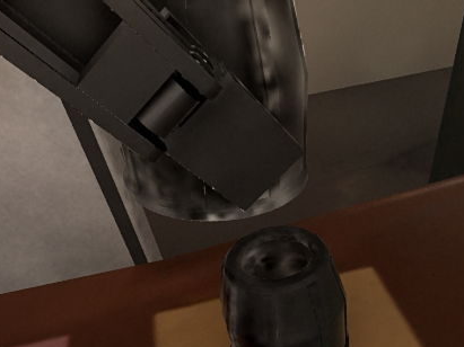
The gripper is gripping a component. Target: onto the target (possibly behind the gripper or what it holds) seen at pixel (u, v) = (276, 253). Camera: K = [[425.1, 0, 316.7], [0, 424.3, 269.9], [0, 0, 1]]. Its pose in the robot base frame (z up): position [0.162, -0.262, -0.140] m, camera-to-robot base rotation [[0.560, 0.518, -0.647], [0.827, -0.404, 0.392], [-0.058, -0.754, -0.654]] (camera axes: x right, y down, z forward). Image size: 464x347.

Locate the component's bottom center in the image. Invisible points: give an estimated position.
x=219, y=174
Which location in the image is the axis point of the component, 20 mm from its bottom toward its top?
x=211, y=96
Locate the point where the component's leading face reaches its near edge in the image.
x=224, y=221
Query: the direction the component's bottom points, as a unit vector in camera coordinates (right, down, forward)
[-0.05, 0.77, 0.63]
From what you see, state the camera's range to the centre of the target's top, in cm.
13.9 cm
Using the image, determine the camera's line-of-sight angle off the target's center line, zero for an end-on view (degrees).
52
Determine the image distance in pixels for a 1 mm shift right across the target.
3.1
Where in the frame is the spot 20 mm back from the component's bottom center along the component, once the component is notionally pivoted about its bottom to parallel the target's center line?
x=201, y=97
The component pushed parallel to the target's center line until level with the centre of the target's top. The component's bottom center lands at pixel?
x=241, y=267
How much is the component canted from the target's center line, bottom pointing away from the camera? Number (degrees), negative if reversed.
0
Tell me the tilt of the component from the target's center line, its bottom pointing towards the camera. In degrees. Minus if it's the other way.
0
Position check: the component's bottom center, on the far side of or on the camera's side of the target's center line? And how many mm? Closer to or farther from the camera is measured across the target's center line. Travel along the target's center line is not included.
4 mm to the camera's side
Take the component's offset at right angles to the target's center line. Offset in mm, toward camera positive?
4 mm
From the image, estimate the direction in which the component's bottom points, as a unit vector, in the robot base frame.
[-0.04, -0.10, -0.99]
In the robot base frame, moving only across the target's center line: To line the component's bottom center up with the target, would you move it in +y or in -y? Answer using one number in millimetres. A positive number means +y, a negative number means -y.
12
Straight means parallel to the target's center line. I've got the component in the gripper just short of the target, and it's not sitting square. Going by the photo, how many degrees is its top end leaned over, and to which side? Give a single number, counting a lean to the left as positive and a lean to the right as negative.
-6°
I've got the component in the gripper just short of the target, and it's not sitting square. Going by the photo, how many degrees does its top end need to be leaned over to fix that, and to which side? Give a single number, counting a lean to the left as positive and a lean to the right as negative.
6°
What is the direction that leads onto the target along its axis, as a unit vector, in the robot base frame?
[0.00, 0.00, -1.00]
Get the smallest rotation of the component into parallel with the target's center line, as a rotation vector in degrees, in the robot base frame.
[6, -2, 0]
